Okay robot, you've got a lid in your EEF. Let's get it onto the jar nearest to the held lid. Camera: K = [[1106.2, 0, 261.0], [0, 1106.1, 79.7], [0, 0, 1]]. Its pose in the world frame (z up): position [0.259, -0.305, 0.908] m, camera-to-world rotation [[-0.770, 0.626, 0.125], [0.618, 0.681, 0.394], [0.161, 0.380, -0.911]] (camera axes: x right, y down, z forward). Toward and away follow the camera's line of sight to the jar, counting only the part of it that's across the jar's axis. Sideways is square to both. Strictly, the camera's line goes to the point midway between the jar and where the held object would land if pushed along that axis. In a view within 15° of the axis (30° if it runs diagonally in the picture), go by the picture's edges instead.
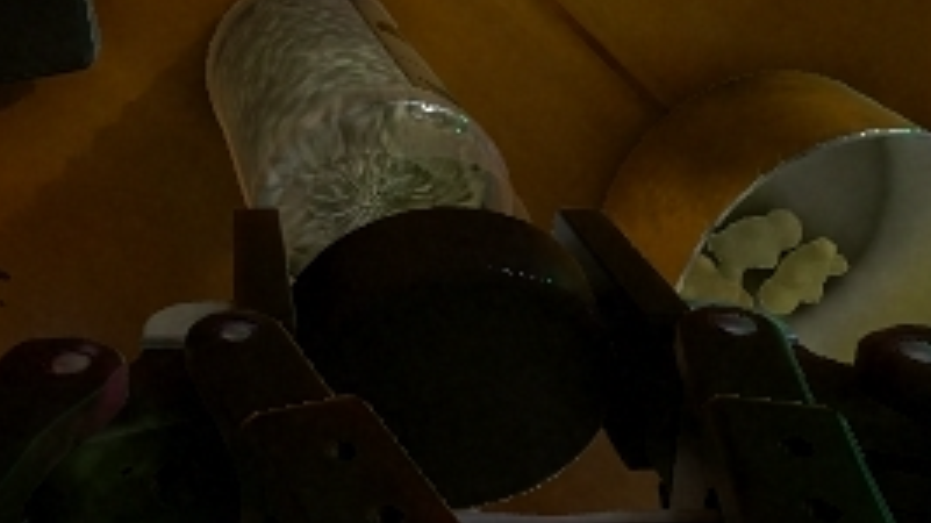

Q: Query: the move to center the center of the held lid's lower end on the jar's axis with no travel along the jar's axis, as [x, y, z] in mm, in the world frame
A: [-1.3, 0.4, 0.0]

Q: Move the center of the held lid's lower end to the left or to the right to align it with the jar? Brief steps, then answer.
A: Leading end at (433, 333), jar at (387, 225)
Gap along the axis ≈ 29.3 mm
Pushed straight on, it lands at (380, 228)
Its miss has a component of 8.3 px to the left
Scale that way ≈ 6.05 px/mm
Offset = 8.3 / 6.05 = 1.4 mm
Answer: Right

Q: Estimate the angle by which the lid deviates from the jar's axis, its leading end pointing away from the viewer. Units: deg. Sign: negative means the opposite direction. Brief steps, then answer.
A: If it were straight, the lid would be seen about 40° from end-on
It's seen about 44° from end-on
Its back end leans 44 - 40 = 4° away from the viewer, so its leading end points toward the viewer
Answer: -4

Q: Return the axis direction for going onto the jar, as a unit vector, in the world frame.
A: [0.00, 0.00, -1.00]

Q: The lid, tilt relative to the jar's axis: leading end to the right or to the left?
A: Right

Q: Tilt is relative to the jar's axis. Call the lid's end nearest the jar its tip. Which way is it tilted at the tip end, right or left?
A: right

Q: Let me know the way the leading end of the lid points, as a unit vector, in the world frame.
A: [-0.18, -0.01, -0.98]
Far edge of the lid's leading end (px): (487, 432)
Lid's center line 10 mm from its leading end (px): (446, 385)
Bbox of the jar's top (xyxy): [257, 105, 514, 335]
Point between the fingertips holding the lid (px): (411, 264)
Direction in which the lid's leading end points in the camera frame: [-0.03, -0.50, 0.87]
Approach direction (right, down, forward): [-0.16, -0.38, 0.91]
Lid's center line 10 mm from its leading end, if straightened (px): (456, 377)
